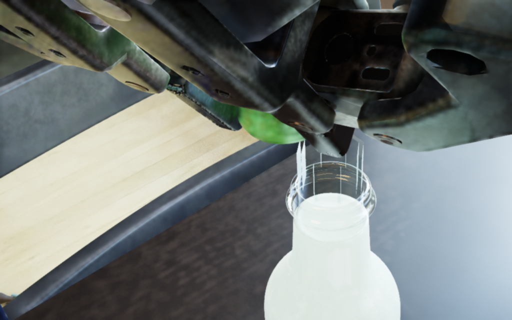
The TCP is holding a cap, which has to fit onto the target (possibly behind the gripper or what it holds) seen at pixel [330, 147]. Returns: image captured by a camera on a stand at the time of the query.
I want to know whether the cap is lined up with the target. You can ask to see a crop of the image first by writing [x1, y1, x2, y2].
[180, 20, 430, 270]
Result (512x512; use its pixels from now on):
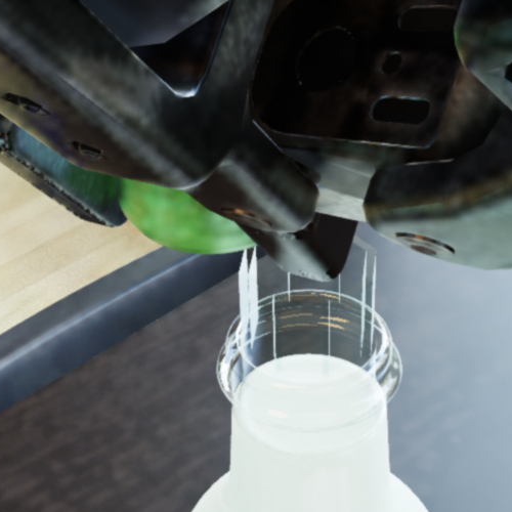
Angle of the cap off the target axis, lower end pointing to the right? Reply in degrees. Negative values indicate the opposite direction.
1
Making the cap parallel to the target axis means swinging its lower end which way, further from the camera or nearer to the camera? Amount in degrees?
nearer, 9°
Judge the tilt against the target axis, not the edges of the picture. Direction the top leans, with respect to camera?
Toward the camera.
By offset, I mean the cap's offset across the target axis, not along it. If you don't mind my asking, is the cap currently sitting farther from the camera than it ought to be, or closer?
closer
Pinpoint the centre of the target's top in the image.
[307, 261]
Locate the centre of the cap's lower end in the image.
[215, 188]
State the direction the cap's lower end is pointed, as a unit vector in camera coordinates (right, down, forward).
[0.09, 0.69, 0.71]
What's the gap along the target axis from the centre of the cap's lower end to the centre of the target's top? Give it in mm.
19.5 mm
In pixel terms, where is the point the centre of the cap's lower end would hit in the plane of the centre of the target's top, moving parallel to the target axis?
[222, 307]
